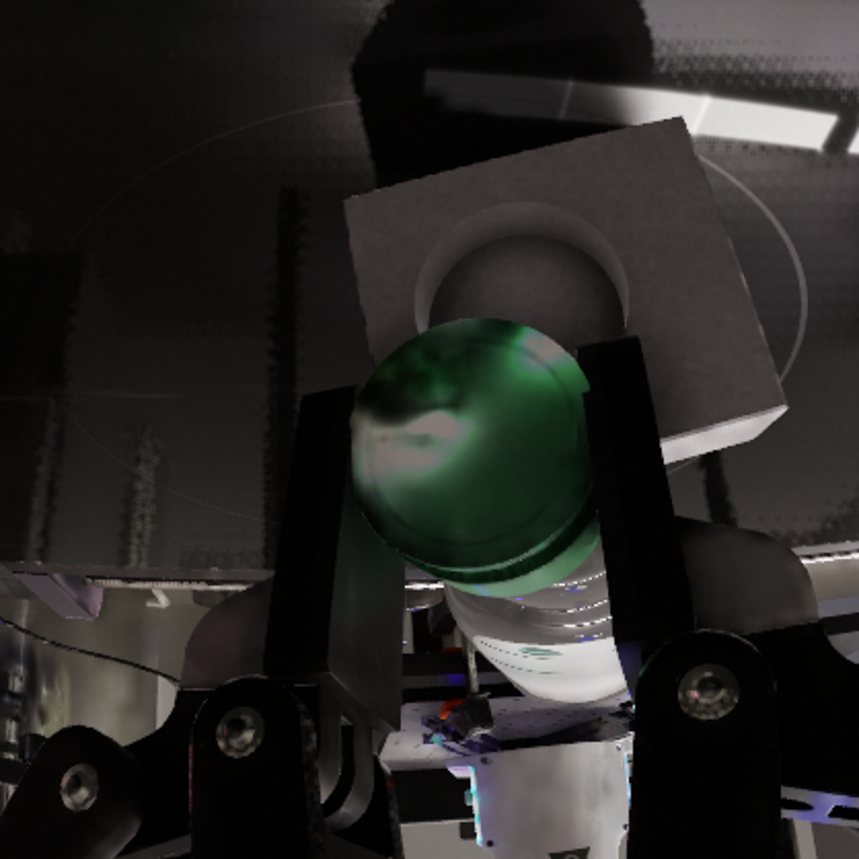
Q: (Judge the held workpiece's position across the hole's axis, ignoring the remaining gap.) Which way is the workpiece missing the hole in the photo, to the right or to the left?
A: It's missing it to the left.

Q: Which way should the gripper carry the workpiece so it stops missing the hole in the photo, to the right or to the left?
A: It should carry it to the right.

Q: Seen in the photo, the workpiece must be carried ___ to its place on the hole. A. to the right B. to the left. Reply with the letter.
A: A

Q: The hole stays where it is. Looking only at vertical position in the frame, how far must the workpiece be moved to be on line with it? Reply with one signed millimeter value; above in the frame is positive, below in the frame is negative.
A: +27.7 mm

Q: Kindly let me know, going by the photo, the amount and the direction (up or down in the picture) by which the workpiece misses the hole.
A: Down, 27.7 mm

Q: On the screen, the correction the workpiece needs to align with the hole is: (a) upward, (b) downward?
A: (a) upward

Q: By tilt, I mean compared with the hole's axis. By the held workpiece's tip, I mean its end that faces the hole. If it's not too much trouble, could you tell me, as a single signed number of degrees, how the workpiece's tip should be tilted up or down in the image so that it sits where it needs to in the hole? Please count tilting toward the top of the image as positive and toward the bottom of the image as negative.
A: +7°

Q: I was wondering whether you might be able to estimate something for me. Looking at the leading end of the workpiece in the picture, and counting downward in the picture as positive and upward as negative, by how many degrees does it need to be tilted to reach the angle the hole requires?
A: -7°

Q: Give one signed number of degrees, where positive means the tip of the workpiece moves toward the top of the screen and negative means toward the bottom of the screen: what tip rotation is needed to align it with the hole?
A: 7

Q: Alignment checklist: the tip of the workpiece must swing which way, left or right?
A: left
